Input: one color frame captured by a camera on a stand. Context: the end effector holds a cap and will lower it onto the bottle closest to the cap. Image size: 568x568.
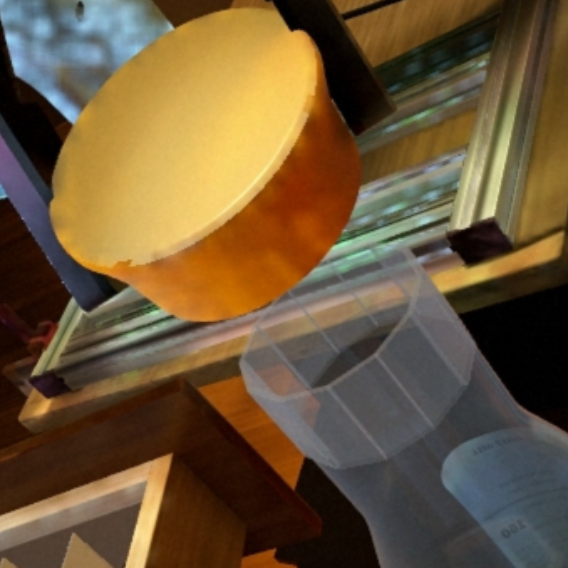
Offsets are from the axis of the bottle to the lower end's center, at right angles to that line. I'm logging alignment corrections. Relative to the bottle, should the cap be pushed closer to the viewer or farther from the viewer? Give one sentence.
It should be pushed farther from the viewer.

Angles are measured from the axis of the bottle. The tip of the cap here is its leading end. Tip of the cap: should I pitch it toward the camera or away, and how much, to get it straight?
Toward, 15°

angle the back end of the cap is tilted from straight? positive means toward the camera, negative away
+15°
